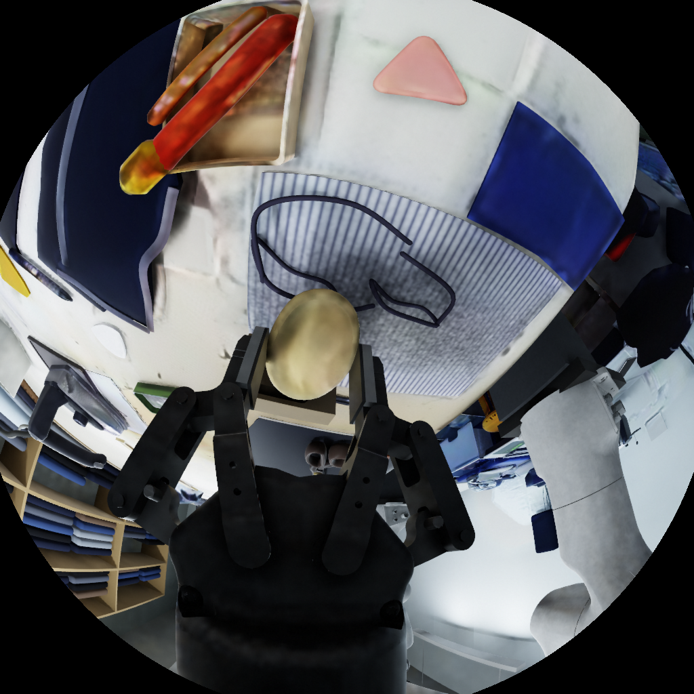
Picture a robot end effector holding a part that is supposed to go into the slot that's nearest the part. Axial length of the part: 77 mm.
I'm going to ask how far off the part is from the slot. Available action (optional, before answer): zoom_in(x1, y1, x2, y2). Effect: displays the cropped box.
zoom_in(200, 240, 400, 440)
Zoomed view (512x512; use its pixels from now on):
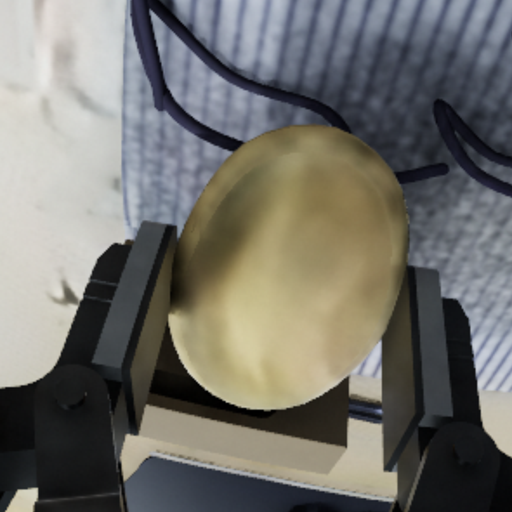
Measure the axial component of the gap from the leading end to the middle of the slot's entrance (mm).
10.2
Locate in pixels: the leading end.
[244, 403]
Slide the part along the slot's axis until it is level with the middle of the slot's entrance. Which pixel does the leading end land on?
[236, 422]
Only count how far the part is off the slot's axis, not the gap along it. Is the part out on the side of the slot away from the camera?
No
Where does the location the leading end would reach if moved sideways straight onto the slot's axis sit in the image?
[212, 373]
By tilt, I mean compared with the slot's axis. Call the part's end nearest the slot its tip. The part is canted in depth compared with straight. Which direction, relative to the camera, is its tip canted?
Toward the camera
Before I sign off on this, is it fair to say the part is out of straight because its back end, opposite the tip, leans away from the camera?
Yes
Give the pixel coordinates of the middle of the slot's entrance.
[206, 393]
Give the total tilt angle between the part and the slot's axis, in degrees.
9
